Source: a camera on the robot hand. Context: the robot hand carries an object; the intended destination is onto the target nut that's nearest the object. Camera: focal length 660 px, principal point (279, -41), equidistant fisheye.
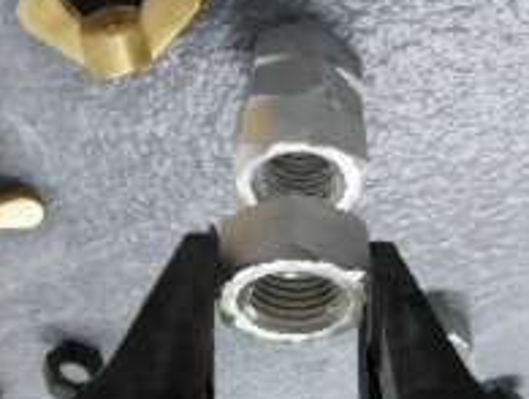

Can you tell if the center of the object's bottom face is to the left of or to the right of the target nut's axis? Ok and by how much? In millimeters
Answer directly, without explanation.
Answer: 0 mm
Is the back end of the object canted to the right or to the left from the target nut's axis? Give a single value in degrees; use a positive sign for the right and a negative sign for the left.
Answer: 1
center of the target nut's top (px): (297, 187)
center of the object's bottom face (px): (293, 244)
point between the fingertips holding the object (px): (293, 271)
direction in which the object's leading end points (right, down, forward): [0.02, -0.40, 0.92]
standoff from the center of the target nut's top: 12 mm
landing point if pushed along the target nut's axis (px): (295, 194)
